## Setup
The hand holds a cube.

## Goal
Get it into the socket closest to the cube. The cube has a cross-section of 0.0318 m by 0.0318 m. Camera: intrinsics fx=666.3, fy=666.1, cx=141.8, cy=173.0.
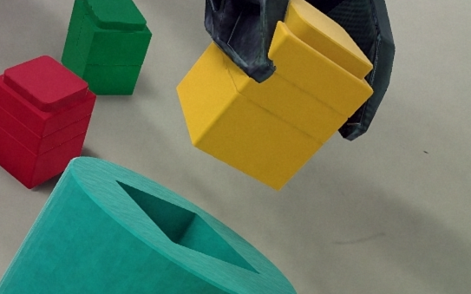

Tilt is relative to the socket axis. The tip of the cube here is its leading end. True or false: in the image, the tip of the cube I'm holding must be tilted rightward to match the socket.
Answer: True
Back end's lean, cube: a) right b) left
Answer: a
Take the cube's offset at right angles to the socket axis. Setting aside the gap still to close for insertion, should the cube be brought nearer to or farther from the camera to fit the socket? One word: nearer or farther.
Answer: nearer
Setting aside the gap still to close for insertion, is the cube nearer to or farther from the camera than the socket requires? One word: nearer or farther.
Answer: farther
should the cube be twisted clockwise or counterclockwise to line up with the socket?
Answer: counterclockwise
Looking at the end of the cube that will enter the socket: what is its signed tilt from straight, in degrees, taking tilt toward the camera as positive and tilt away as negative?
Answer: -16°
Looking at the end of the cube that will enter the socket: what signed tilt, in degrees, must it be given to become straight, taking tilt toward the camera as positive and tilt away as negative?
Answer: 16°
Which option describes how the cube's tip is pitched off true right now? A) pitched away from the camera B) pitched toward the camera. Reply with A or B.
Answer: A
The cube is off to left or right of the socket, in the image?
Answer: Left
